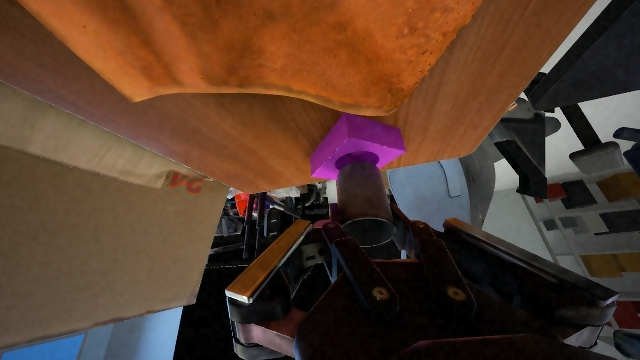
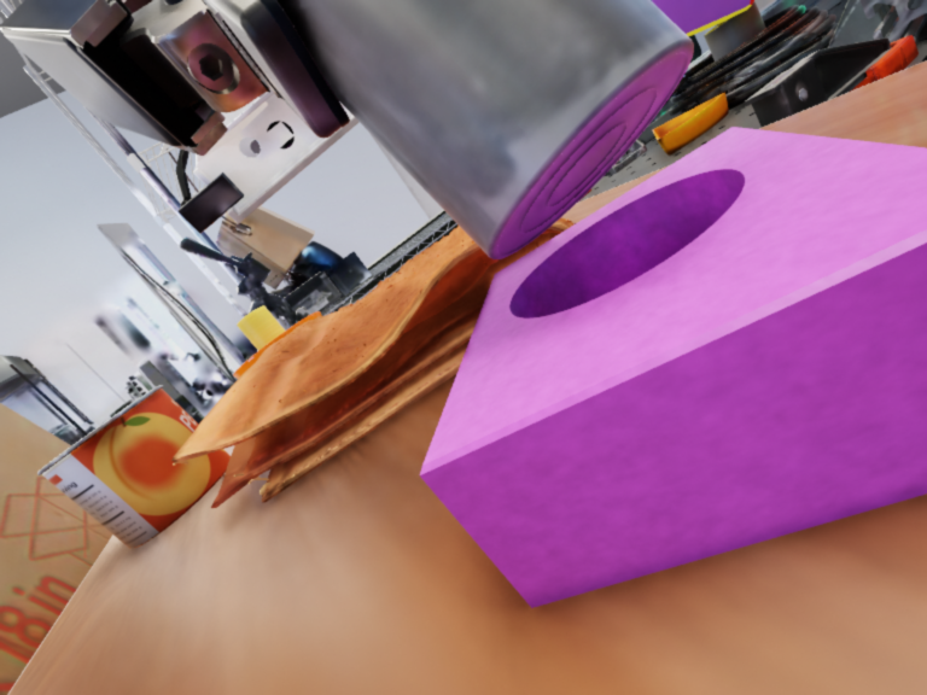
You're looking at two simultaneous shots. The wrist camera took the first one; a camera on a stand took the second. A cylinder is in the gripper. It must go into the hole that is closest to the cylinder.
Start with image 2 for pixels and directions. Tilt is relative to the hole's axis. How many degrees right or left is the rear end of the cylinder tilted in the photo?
14° left.

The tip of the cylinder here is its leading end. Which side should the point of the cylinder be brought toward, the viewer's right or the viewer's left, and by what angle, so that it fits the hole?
The viewer's left, 14°

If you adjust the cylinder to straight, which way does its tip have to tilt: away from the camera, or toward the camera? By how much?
Away from the camera, 18 degrees

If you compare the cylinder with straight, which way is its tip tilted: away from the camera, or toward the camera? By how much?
Toward the camera, 18 degrees

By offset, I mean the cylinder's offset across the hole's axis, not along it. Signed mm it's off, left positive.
-2.4 mm

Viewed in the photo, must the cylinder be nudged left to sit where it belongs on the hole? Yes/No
Yes

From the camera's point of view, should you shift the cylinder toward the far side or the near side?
The far side

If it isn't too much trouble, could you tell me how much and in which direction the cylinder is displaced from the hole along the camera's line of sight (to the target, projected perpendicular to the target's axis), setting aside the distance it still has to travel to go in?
3.3 mm toward the camera
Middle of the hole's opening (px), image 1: [356, 162]
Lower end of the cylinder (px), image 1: [358, 177]
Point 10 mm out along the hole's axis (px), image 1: [358, 171]
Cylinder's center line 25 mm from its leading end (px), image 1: [361, 196]
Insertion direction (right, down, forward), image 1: [-0.05, -0.92, 0.40]
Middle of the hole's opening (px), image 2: [612, 243]
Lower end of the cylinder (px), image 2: [586, 168]
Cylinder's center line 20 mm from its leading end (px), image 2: [504, 85]
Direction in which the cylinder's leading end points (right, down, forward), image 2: [0.67, 0.73, -0.09]
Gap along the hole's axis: 14.3 mm
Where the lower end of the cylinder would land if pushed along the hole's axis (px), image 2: [627, 240]
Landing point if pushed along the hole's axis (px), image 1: [356, 164]
